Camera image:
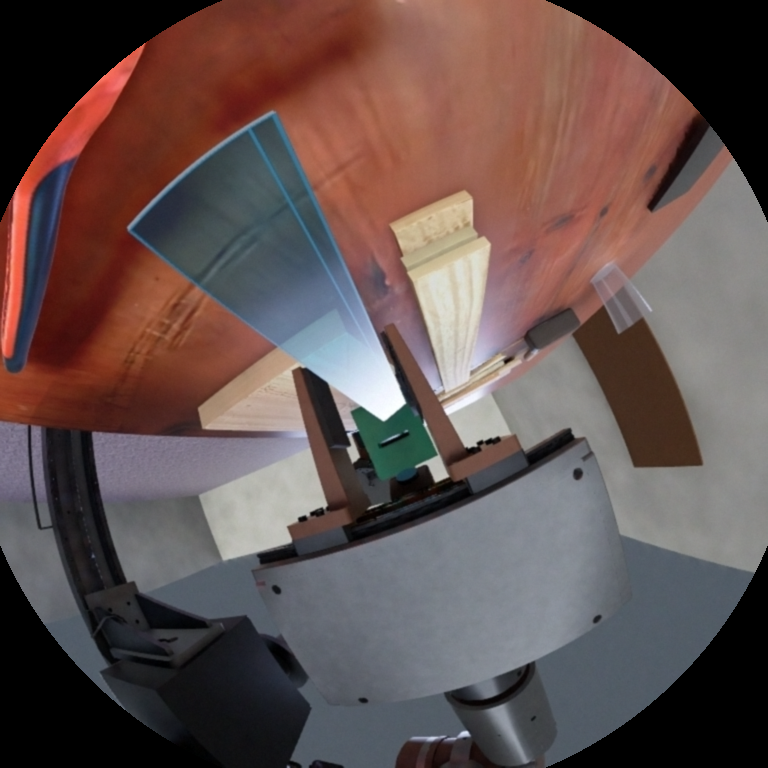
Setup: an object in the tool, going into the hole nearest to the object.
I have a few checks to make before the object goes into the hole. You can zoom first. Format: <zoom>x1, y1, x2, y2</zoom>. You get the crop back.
<zoom>320, 340, 440, 460</zoom>
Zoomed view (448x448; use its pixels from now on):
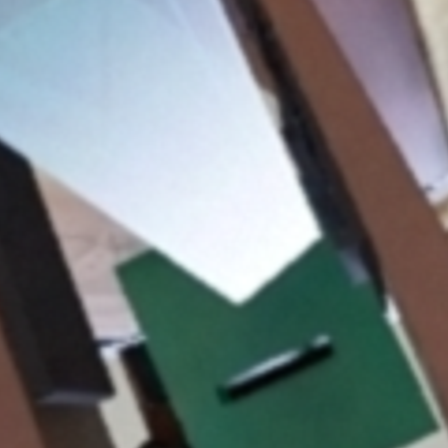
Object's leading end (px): [278, 268]
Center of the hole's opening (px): [274, 371]
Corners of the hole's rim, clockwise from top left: [213, 387], [326, 334], [335, 354], [222, 406]
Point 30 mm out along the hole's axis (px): [261, 368]
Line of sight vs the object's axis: 10 degrees
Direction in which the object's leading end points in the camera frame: [0.14, 0.22, 0.96]
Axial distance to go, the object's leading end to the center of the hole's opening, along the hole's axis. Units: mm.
Unclear from nearly end-on: roughly 0 to 9 mm. A look from the side would help.
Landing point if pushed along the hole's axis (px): [279, 269]
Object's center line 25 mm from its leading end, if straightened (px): [268, 257]
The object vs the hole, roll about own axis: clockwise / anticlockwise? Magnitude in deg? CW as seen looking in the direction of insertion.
15 degrees anticlockwise
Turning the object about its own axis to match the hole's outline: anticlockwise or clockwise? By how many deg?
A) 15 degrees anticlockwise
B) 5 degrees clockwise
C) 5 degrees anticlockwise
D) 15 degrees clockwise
D
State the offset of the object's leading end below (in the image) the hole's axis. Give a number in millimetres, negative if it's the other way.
-32.0
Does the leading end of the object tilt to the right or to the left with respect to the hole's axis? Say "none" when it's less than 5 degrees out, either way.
none
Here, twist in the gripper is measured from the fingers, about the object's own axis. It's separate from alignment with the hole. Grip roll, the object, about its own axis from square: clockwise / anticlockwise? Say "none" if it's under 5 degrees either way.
Anticlockwise
